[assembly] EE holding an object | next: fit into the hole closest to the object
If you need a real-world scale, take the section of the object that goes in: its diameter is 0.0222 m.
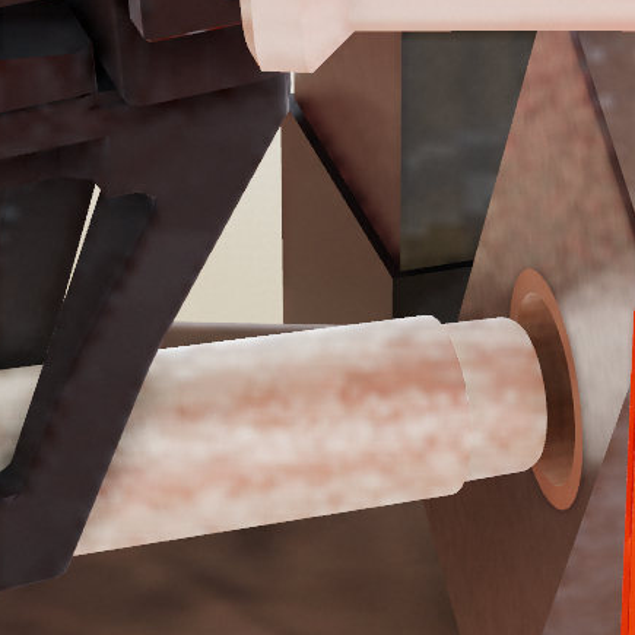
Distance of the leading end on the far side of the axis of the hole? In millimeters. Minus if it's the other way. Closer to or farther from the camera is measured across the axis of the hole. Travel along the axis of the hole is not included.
1.8
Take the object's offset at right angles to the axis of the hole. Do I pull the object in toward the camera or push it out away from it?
Pull it in toward the camera, 1.8 mm.
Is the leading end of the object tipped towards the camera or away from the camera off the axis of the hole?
Away
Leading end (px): (520,393)
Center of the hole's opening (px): (544,389)
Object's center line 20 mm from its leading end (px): (366,415)
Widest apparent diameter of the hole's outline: 195 px
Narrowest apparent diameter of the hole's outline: 52 px
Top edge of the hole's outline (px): (530,292)
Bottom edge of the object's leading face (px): (531,469)
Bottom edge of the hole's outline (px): (559,486)
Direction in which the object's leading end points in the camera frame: [0.93, -0.14, 0.34]
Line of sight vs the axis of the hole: 75°
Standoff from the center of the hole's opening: 2.7 mm
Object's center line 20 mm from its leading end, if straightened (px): (363,416)
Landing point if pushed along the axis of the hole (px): (541,389)
